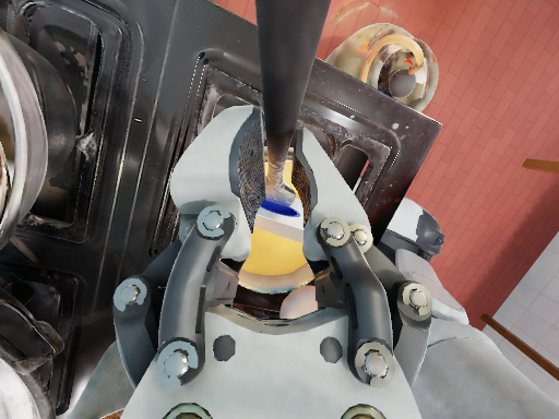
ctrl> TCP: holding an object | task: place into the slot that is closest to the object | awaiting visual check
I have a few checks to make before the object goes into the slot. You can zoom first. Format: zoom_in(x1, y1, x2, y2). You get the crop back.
zoom_in(190, 80, 350, 240)
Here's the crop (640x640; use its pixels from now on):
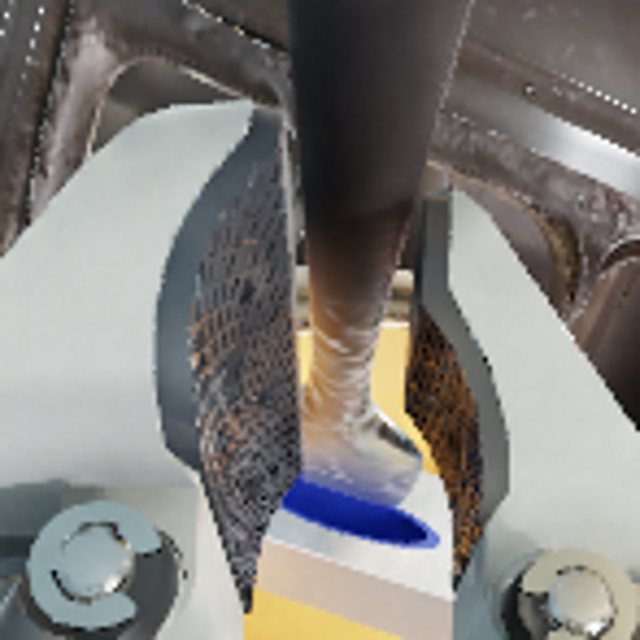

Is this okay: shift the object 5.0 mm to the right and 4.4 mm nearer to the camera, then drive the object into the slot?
Not yet. Tilt the object's back end 8° further from the camera, pivoting on its leading end. Then make that move, and guide it straight in.

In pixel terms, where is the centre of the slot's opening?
(345, 510)

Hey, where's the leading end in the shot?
(330, 488)

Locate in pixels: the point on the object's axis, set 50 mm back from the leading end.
(335, 433)

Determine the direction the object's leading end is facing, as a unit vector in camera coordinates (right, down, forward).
[-0.05, 0.20, 0.98]

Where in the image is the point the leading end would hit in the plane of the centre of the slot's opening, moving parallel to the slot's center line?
(329, 491)
